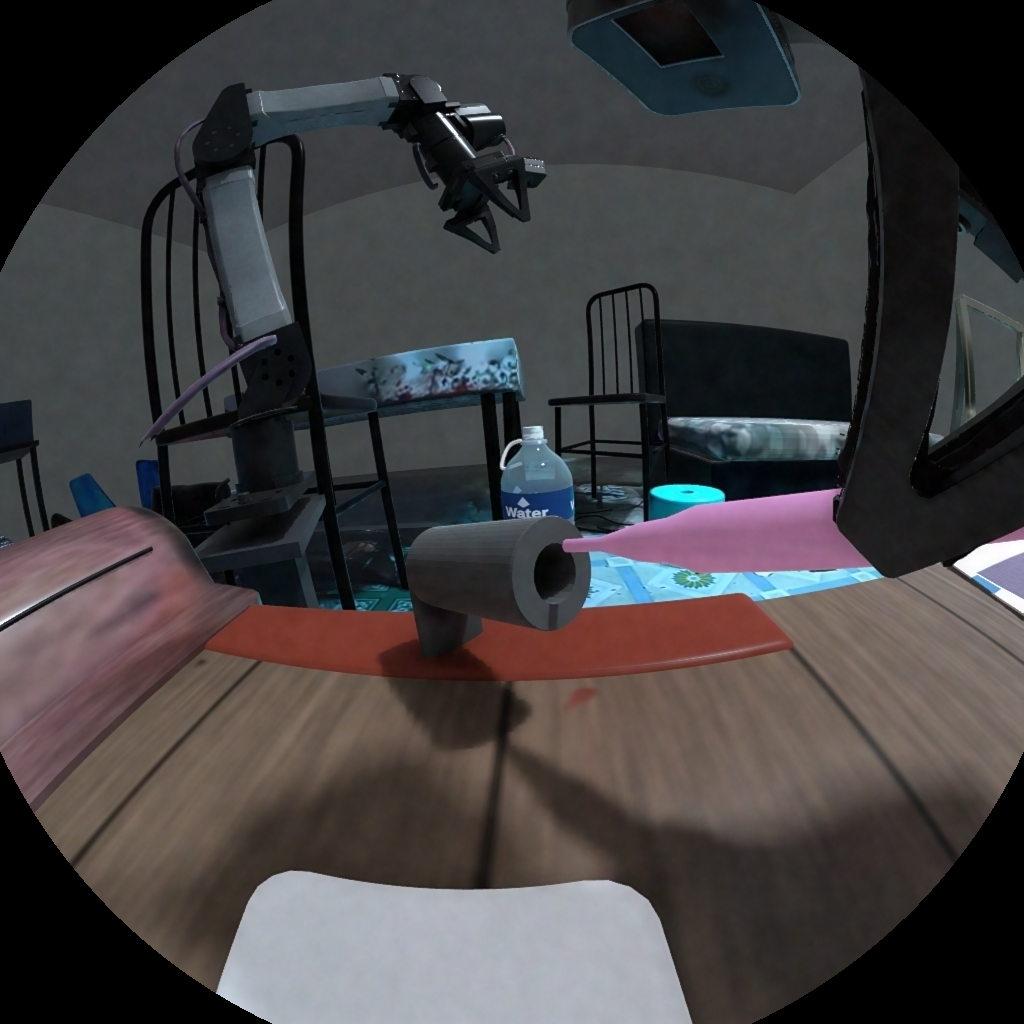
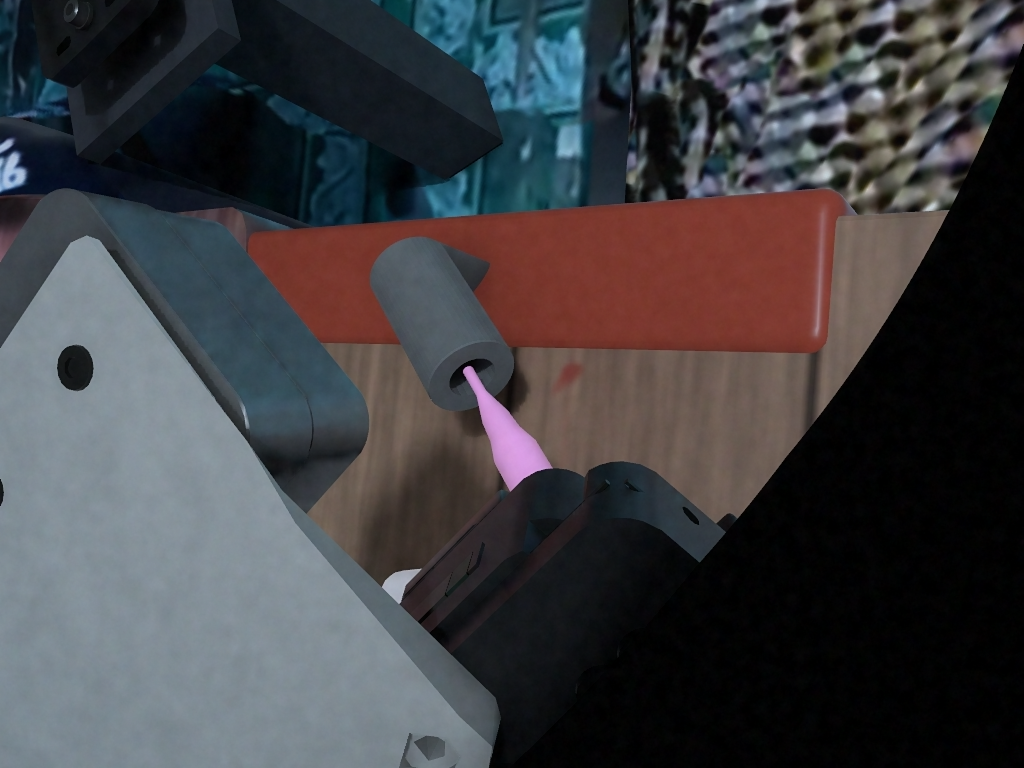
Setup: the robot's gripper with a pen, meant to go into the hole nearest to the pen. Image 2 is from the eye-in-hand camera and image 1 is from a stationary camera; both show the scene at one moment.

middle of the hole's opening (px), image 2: (472, 377)
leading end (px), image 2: (468, 370)
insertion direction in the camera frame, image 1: [-0.65, 0.08, 0.76]
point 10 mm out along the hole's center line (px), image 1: (593, 575)
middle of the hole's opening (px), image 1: (555, 573)
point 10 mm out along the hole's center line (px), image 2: (487, 402)
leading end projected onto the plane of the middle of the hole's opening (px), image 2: (464, 364)
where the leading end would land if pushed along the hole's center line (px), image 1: (559, 545)
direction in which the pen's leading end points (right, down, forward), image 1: [-0.64, 0.09, 0.76]

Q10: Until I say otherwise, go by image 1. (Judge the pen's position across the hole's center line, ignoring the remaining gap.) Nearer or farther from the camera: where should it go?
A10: nearer

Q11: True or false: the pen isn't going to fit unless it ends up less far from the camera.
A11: True
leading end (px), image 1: (566, 545)
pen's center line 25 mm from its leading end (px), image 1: (674, 540)

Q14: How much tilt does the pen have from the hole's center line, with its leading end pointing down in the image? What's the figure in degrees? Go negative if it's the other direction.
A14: +1

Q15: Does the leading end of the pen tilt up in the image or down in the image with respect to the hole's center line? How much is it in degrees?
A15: 1 degree down
